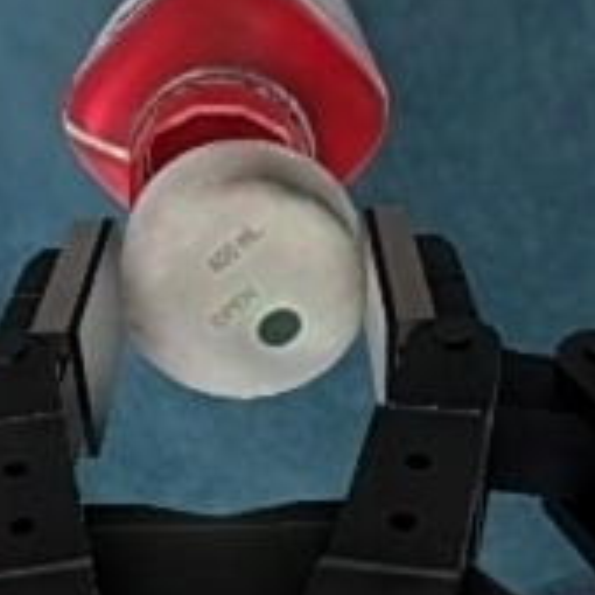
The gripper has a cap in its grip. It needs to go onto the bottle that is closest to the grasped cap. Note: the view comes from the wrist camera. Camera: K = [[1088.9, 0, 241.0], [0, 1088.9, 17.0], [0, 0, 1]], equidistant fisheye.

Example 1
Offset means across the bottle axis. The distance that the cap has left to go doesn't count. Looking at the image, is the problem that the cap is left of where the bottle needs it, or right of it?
It's right of it.

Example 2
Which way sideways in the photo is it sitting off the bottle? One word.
right

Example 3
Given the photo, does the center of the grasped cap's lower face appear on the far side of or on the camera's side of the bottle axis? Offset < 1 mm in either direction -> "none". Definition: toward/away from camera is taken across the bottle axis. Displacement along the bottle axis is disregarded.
far side

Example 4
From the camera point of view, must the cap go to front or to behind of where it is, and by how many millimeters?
To front, 3 mm

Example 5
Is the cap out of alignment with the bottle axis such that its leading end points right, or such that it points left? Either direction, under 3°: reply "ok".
ok

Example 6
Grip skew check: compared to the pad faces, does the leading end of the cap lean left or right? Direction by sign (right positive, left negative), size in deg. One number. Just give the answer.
0

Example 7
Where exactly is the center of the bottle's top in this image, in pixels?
(218, 191)

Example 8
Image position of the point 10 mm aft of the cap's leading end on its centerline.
(242, 274)

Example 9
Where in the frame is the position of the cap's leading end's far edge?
(239, 348)

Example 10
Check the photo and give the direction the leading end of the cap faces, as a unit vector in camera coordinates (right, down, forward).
[0.03, -0.23, 0.97]

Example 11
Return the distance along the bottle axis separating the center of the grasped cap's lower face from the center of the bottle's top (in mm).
18

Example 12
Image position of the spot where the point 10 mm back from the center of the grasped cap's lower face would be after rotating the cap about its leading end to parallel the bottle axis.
(244, 274)

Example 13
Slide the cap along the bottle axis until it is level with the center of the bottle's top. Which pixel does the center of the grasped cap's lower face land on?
(244, 208)
